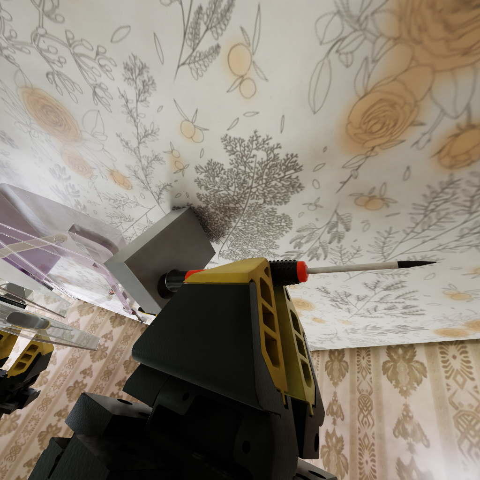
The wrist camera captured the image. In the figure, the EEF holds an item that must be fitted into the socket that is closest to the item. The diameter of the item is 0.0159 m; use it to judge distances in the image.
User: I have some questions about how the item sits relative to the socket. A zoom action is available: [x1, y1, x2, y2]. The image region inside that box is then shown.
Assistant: [120, 240, 220, 340]
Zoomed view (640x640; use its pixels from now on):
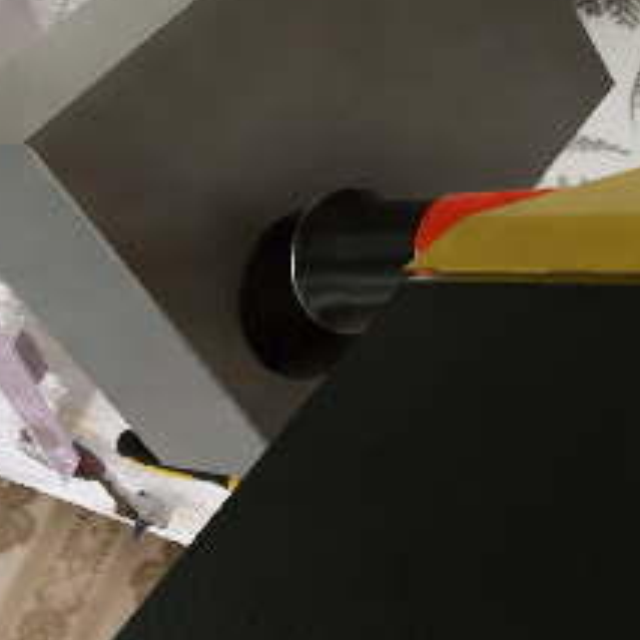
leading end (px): (341, 260)
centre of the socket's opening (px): (311, 292)
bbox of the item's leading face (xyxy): [284, 188, 394, 333]
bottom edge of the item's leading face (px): (337, 333)
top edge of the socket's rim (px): (320, 207)
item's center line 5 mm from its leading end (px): (373, 258)
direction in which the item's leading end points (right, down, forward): [-0.85, 0.14, 0.50]
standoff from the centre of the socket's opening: 8.4 mm
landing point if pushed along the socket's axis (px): (292, 258)
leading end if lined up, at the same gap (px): (360, 295)
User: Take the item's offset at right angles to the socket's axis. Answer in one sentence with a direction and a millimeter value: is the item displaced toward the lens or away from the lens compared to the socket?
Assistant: It is displaced 3.1 mm toward the lens.
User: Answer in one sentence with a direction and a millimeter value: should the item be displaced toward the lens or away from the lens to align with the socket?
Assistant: It should be displaced 3.1 mm away from the lens.
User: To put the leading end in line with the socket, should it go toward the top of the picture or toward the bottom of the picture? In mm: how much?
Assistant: down, 3.8 mm
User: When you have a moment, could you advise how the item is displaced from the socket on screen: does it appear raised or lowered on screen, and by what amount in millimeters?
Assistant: Raised, 3.8 mm
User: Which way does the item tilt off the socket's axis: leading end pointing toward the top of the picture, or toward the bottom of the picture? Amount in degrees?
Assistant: down, 4 degrees
